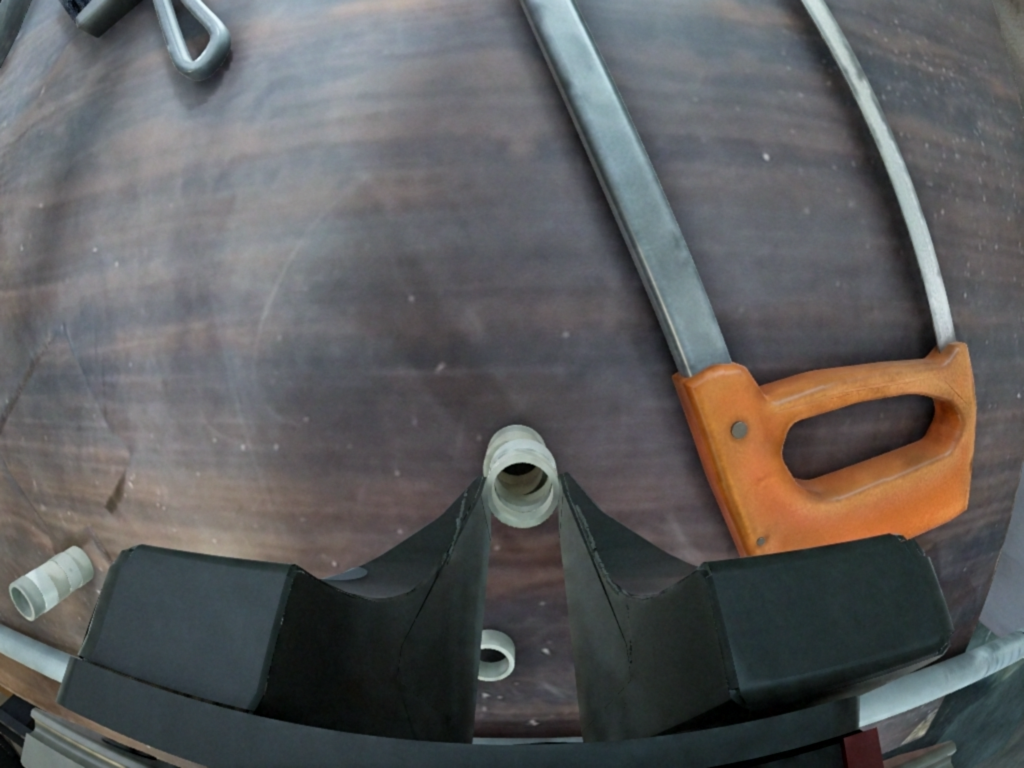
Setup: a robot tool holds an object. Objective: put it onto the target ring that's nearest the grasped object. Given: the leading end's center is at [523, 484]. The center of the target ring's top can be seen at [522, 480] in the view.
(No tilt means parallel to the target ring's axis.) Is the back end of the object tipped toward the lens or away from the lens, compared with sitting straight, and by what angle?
Toward the lens, 9°
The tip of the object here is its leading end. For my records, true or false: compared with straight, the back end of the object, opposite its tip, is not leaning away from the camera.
True
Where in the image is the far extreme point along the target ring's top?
[522, 512]
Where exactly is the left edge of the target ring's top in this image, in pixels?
[487, 480]
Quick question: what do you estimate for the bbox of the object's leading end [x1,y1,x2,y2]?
[487, 450, 558, 518]
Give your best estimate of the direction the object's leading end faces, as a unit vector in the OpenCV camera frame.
[0.04, -0.02, 1.00]
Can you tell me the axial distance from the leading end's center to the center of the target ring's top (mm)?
2
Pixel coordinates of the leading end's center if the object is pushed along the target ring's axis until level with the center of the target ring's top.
[523, 482]
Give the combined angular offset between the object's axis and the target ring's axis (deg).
9
